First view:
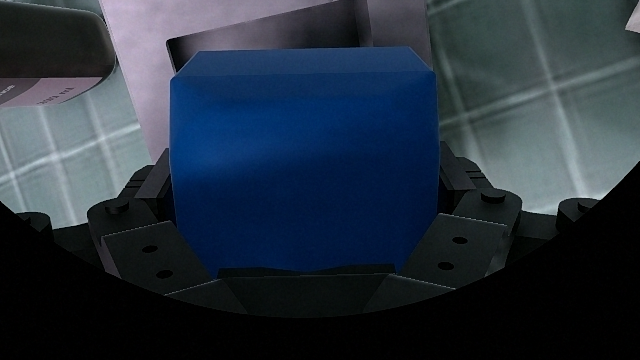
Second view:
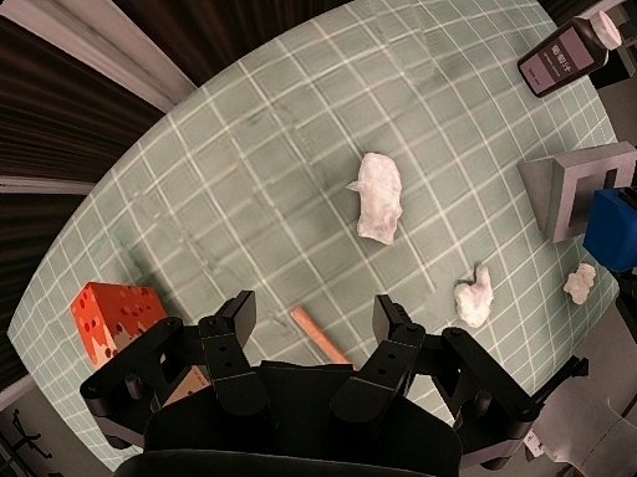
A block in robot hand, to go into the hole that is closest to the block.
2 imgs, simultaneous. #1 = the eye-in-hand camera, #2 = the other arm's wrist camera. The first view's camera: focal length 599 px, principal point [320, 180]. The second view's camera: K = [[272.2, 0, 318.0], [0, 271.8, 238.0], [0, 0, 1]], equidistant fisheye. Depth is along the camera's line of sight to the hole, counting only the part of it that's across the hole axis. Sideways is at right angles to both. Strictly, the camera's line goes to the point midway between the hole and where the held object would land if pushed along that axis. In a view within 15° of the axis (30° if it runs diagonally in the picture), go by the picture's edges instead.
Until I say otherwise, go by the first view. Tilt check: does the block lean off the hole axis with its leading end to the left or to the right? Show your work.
Leading end at [306, 151]
50 mm back along its center line: [307, 222]
If it were straight, that would be at [351, 224]
The difference has a component of 43.7 px to the left
At about 4.15 px/mm, that's 43.7 / 4.15 = 10.5 mm
Its back end leans asin(10.5 / 50) = 12° that way, so its leading end points to the right
Answer: Right

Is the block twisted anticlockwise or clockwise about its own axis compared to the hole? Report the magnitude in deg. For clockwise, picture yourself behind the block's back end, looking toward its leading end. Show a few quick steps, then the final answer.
Across its leading end, its midline runs from [204, 154] to [408, 149]
Matched to the hole, that would run from [207, 170] to [407, 132]
So it's rolled about 10° clockwise
Answer: Clockwise, 10°

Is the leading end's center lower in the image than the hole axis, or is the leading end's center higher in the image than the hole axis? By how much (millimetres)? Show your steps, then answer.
Leading end at [306, 151], hole at [288, 113]
Gap along the axis ≈ 30.8 mm
Pushed straight in, it lands at [288, 121]
Its miss has a component of 8.2 px toward the bottom of the picture
Scale that way ≈ 2.69 px/mm
Offset = 8.2 / 2.69 = 3.0 mm
Answer: Lower, 3.0 mm

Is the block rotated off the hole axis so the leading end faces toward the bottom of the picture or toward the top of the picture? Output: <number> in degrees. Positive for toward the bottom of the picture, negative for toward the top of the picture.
2
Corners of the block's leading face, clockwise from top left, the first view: [194, 51], [412, 46], [404, 239], [213, 244]
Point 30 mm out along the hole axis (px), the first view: [306, 141]
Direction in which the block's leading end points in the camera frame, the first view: [-0.02, -0.37, 0.93]
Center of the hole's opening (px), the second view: [593, 198]
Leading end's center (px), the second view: [606, 216]
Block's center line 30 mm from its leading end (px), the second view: [624, 230]
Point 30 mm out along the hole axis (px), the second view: [608, 215]
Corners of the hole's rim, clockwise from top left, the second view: [577, 178], [618, 167], [606, 215], [567, 227]
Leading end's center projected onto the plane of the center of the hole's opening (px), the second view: [592, 198]
